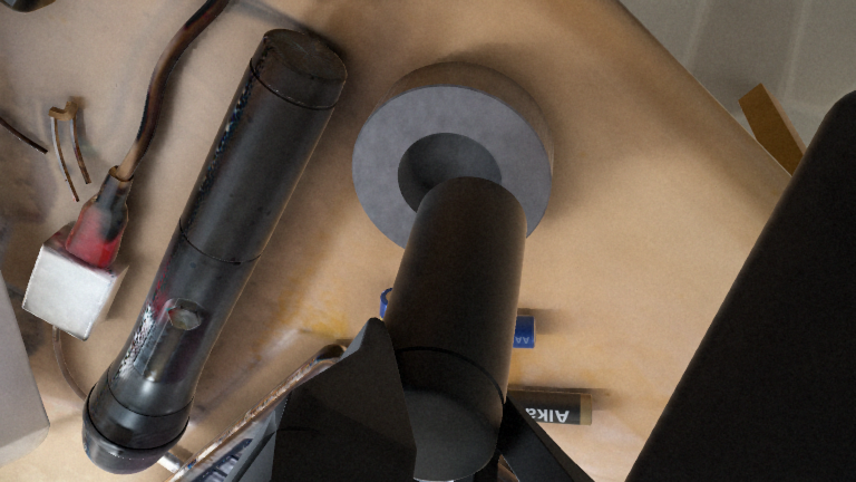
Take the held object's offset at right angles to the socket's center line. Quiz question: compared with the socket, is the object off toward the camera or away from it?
Toward it

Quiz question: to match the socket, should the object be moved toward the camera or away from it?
Away from it

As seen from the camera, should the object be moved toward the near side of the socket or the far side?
far

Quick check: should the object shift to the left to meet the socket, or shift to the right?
It should shift to the left.
